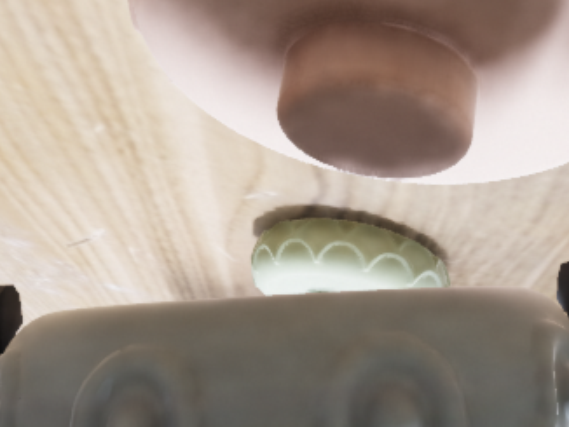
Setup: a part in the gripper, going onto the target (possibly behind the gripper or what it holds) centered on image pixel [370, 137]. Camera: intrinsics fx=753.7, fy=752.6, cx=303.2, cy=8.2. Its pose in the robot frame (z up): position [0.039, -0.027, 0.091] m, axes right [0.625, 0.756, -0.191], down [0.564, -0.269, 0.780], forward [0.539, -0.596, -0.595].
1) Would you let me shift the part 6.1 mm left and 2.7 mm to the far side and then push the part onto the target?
No. That move goes the wrong way. Tilt the part's rear end 14.1 degrees left and 14.9 degrees to the near side, pivoting on its leading end. Shift the part 6.1 mm right and 2.7 mm to the far side. Then guide it straight on.
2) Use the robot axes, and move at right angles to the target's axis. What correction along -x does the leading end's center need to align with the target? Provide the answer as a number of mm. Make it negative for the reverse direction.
-6.1
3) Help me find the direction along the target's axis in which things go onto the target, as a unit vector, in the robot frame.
[0.00, 0.00, -1.00]
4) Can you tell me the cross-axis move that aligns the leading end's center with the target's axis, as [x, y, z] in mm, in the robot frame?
[6.1, 2.8, 0.0]
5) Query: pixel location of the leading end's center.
(289, 300)
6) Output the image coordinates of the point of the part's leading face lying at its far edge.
(283, 305)
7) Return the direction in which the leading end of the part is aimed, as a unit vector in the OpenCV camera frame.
[-0.05, -0.92, 0.38]
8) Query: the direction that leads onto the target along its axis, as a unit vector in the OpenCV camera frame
[0.19, -0.78, 0.60]
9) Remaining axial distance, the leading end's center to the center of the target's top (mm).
23.0 mm
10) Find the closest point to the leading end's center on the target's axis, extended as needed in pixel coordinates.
(342, 318)
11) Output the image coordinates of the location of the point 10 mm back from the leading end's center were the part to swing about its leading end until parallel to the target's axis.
(269, 399)
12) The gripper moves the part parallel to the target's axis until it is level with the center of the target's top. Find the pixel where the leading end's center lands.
(325, 119)
